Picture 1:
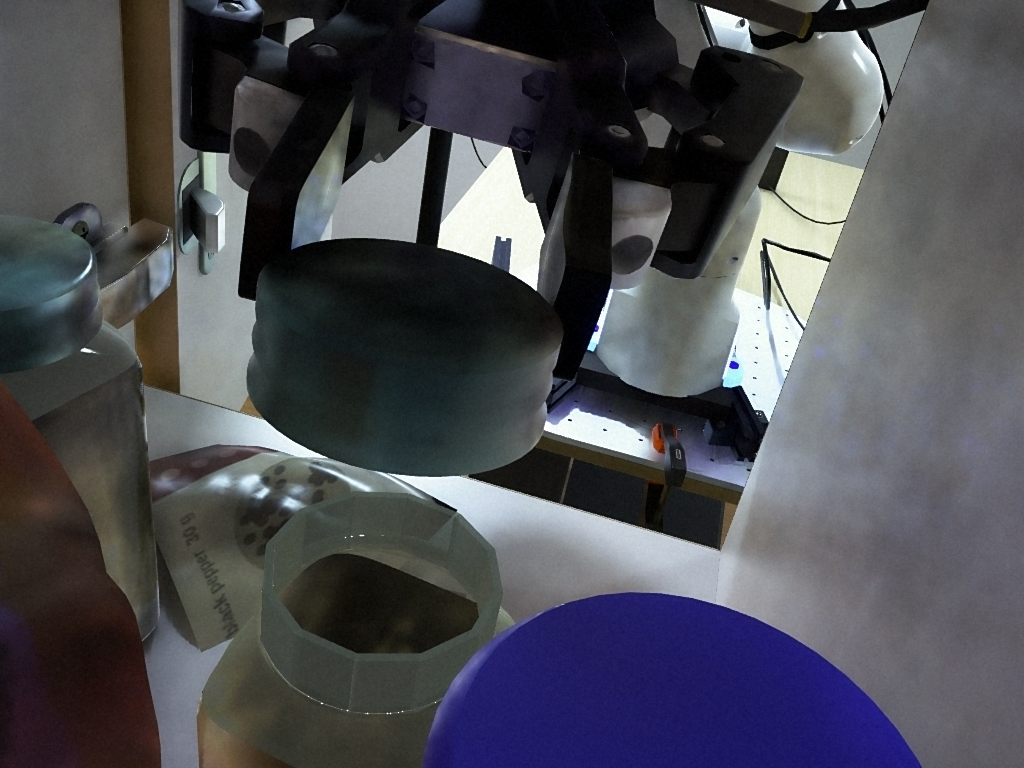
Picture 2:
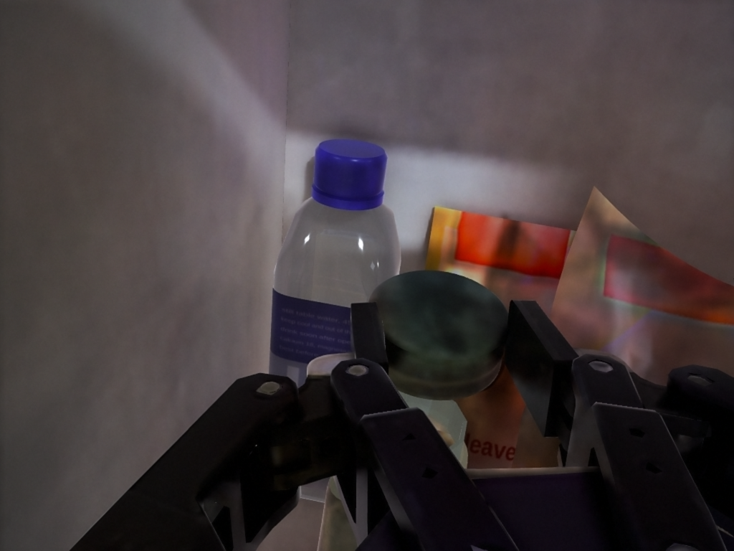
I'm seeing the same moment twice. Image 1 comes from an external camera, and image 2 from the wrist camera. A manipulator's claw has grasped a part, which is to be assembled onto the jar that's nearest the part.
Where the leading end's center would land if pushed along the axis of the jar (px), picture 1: [380, 550]
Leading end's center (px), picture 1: [400, 393]
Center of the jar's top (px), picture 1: [384, 568]
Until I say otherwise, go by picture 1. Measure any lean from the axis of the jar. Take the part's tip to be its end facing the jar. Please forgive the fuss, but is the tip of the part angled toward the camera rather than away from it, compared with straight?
Yes
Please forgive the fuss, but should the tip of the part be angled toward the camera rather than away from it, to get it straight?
No
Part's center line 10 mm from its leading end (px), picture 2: [435, 324]
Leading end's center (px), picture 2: [431, 348]
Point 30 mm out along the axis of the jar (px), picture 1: [404, 420]
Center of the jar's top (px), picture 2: [411, 416]
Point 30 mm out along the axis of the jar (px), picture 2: [424, 346]
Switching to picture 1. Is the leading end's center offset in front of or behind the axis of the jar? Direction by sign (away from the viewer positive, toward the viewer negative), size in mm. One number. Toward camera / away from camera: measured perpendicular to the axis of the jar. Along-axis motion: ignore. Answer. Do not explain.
4.0
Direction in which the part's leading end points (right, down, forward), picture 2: [-0.07, 0.83, 0.56]
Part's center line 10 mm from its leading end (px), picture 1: [410, 333]
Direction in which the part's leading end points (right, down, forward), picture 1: [-0.20, 0.87, 0.44]
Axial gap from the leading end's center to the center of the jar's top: 31.9 mm
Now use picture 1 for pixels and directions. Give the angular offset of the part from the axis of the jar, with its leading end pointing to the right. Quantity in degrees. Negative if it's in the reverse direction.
-2
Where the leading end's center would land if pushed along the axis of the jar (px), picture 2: [417, 424]
